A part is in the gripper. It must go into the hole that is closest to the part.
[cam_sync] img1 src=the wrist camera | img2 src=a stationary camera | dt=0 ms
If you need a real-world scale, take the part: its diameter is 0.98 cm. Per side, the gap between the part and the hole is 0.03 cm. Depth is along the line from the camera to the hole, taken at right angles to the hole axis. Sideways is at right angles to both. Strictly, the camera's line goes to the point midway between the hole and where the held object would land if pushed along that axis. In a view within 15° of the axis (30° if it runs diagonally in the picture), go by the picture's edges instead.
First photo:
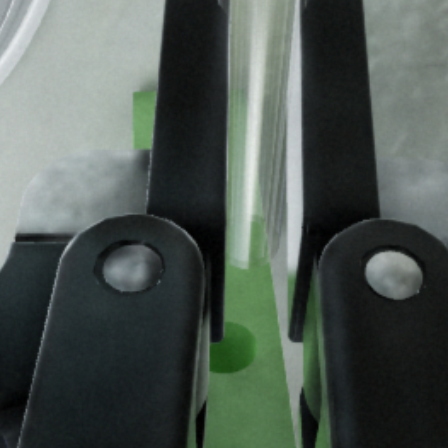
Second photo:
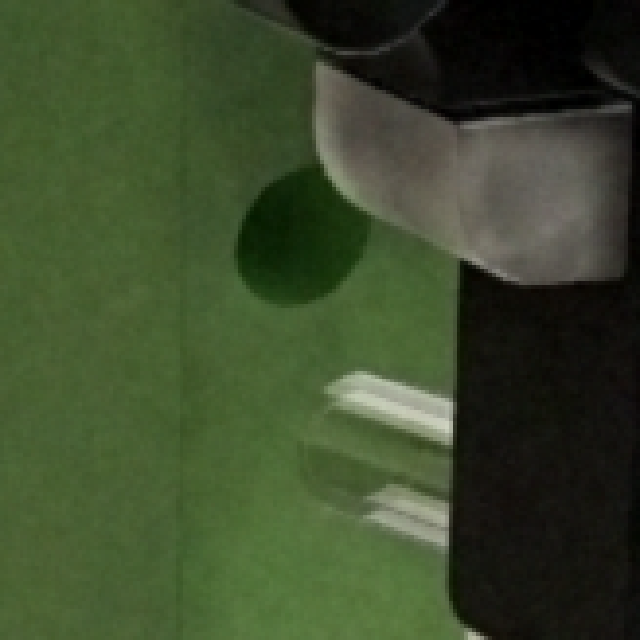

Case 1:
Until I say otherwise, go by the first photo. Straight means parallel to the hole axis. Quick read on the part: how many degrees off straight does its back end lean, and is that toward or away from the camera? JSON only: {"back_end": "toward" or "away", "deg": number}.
{"back_end": "toward", "deg": 15}

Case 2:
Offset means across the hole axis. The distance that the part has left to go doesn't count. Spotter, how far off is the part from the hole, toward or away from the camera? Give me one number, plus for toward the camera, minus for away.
-8.0 mm

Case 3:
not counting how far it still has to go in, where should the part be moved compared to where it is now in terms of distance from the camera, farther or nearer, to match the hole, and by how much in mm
nearer, 8.0 mm

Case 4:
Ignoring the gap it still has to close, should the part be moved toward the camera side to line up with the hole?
Yes

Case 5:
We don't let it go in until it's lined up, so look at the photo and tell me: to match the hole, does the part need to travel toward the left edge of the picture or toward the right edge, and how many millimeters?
Toward the left edge, 3.1 mm

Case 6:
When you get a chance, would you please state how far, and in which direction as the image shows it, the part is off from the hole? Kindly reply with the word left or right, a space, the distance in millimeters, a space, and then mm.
right 3.1 mm

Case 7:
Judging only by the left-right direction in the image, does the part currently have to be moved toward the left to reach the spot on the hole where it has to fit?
Yes
